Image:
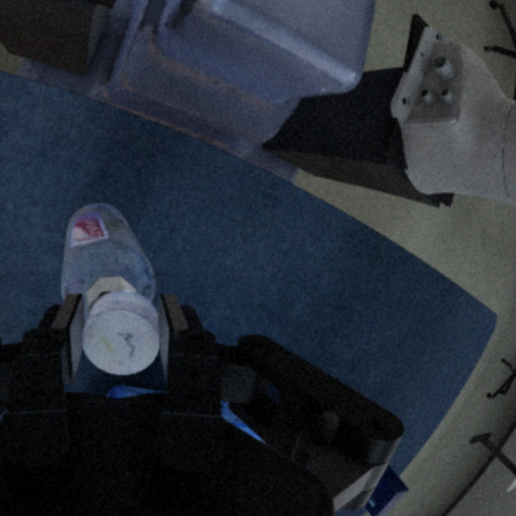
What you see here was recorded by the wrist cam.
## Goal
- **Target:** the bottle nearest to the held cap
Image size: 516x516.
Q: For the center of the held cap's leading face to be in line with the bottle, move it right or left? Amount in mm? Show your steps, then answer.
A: Leading end at [124, 321], bottle at [113, 315]
Gap along the axis ≈ 5.5 mm
Pushed straight on, it lands at [123, 316]
Its miss has a component of 8.7 px right
Scale that way ≈ 2.07 px/mm
Offset = 8.7 / 2.07 = 4.2 mm
=> left, 4.2 mm

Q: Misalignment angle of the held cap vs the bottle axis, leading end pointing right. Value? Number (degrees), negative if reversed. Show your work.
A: Leading end at [124, 321]
20 mm back along its center line: [120, 342]
If it were straight, that would be at [130, 343]
The difference has a component of 9.7 px left
At about 2.37 px/mm, that's 9.7 / 2.37 = 4.1 mm
Its rear end leans asin(4.1 / 20) = 12° that way, so its leading end points right
=> 12

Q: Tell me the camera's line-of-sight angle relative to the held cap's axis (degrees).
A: 28°
